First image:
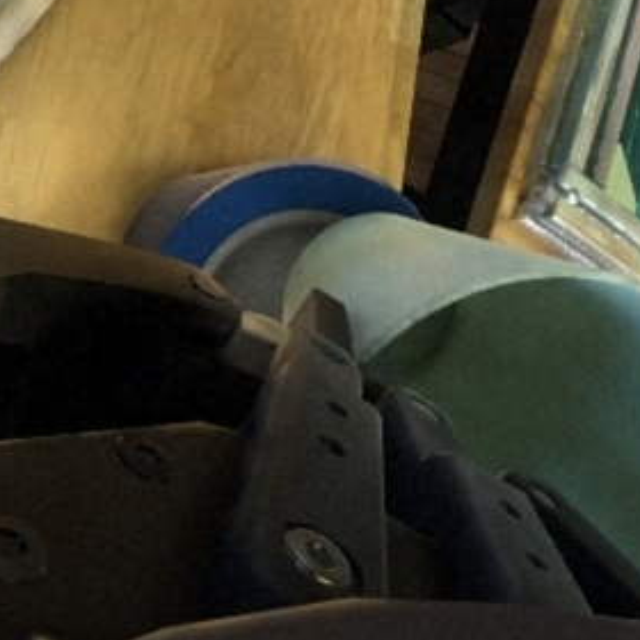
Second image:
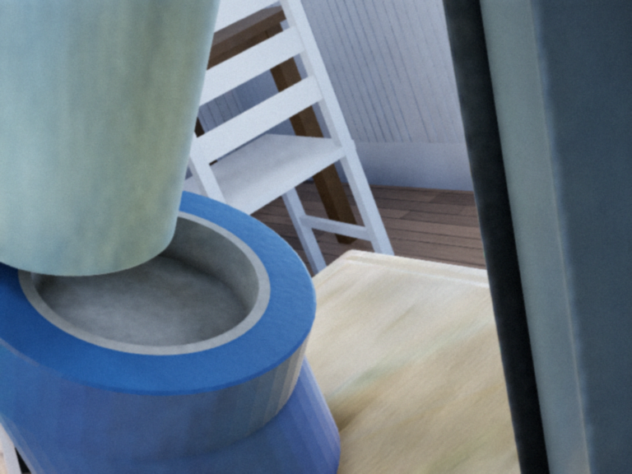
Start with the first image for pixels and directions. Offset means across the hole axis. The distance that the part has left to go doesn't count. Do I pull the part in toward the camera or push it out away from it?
Push it out away from the camera, 6 mm.

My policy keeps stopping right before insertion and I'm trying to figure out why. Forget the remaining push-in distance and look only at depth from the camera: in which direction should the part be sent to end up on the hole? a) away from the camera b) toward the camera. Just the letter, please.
a

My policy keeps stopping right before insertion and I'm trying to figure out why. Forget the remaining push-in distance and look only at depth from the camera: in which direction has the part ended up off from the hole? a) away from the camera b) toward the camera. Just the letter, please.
b

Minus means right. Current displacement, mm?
-22 mm

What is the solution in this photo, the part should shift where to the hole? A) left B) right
A

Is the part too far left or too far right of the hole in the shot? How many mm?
Right, 22 mm

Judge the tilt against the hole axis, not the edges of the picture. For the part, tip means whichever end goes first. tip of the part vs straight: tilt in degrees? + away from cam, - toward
-3°

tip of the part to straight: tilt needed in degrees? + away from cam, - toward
+3°

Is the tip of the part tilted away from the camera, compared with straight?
No

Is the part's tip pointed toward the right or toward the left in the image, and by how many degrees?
Toward the left, 8°

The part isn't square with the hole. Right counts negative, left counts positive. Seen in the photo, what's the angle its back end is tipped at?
-8°
